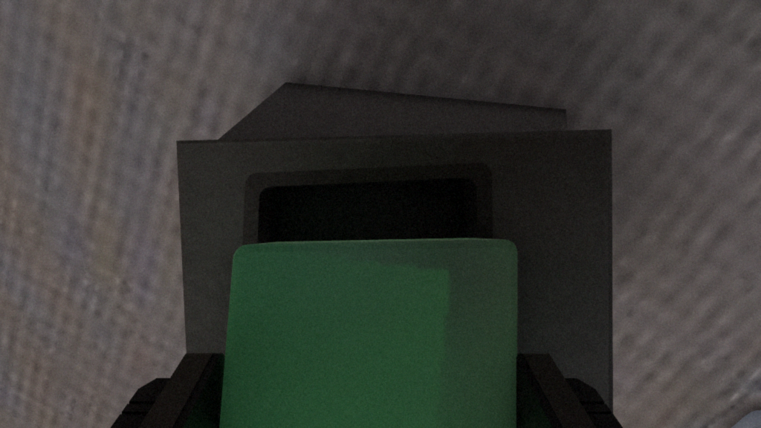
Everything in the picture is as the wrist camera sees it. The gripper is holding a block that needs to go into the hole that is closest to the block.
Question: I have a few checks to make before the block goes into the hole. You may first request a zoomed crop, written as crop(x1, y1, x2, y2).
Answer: crop(190, 38, 580, 428)
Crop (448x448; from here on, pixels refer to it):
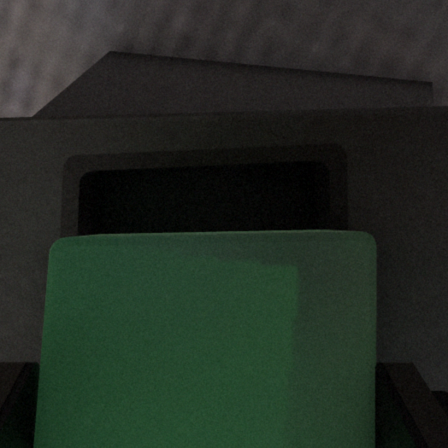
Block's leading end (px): (202, 350)
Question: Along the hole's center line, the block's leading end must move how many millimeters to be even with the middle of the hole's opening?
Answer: Hard to tell when looking along the axis: roughly 0 to 16 mm. A look from the side would help.
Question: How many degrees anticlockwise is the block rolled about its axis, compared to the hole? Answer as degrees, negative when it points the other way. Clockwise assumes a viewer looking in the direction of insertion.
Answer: -1.6
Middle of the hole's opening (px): (199, 285)
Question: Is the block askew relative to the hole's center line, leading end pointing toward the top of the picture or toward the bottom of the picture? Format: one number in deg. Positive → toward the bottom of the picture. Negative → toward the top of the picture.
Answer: 5.3
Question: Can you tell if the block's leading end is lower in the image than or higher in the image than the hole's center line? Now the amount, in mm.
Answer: 13.7 mm lower
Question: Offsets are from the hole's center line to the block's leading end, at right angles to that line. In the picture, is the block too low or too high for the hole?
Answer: It's too low in the picture.
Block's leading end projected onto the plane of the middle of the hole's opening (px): (202, 347)
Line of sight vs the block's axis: 8.5°
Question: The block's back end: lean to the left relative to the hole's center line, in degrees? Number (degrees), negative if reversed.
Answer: 0.4
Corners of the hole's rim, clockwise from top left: (64, 167), (329, 160), (333, 400), (73, 410)
